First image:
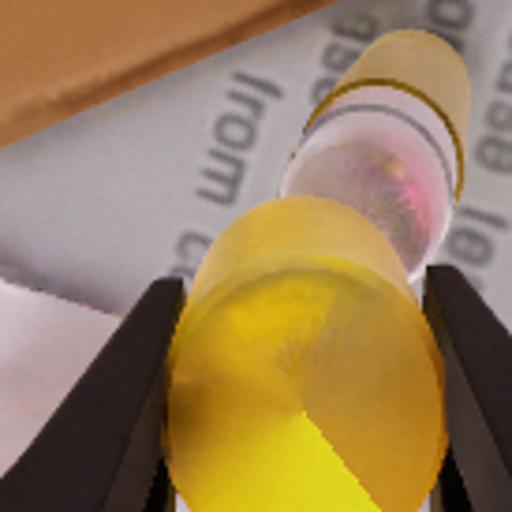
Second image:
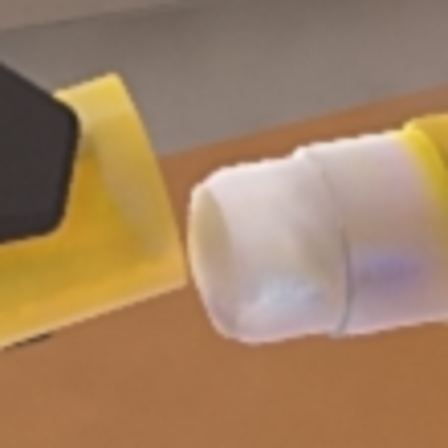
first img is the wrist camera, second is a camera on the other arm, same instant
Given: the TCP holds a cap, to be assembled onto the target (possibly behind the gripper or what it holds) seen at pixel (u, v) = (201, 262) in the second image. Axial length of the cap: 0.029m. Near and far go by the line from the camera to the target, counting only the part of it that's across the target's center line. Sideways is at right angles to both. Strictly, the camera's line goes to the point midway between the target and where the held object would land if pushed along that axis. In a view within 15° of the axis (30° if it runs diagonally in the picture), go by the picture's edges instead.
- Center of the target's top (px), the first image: (355, 220)
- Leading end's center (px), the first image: (300, 311)
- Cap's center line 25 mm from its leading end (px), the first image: (303, 394)
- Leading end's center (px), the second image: (148, 179)
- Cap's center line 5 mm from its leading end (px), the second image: (108, 192)
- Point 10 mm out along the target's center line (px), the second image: (120, 277)
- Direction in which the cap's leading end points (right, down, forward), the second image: [0.95, -0.30, 0.10]
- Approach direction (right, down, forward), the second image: [0.97, -0.13, 0.22]
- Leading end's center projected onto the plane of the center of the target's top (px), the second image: (189, 172)
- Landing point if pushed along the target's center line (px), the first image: (308, 295)

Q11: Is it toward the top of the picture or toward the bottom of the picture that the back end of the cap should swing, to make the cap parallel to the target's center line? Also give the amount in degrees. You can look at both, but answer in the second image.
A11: Up, 9 degrees

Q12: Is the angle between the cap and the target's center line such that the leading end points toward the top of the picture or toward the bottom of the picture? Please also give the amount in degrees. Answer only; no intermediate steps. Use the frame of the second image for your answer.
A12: Up, 9 degrees

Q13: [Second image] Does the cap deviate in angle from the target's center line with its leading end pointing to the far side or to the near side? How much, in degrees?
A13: Near side, 8 degrees
